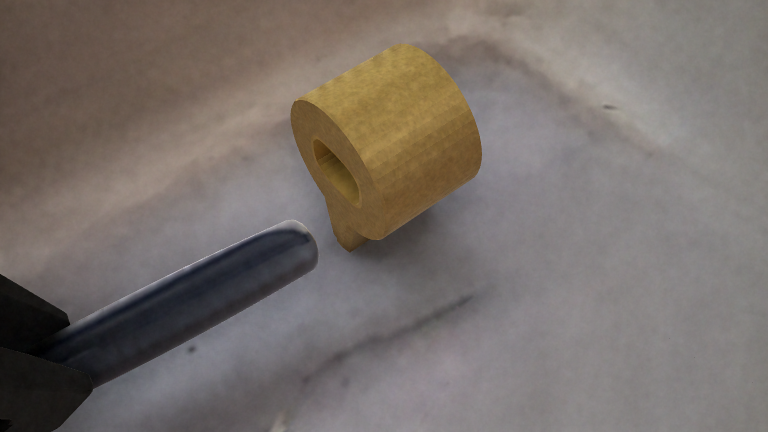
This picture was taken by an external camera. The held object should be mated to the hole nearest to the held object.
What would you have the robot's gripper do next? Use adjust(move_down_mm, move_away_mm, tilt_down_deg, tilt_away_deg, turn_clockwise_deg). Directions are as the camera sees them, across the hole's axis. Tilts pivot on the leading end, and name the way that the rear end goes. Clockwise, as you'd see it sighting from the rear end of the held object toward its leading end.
adjust(-9.8, 3.5, 5, -7, 0)
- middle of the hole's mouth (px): [335, 171]
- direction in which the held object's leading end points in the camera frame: [0.86, -0.45, 0.23]
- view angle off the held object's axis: 82°
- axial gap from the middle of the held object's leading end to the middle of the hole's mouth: 13.8 mm
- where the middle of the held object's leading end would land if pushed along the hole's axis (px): [363, 206]
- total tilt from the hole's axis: 9°
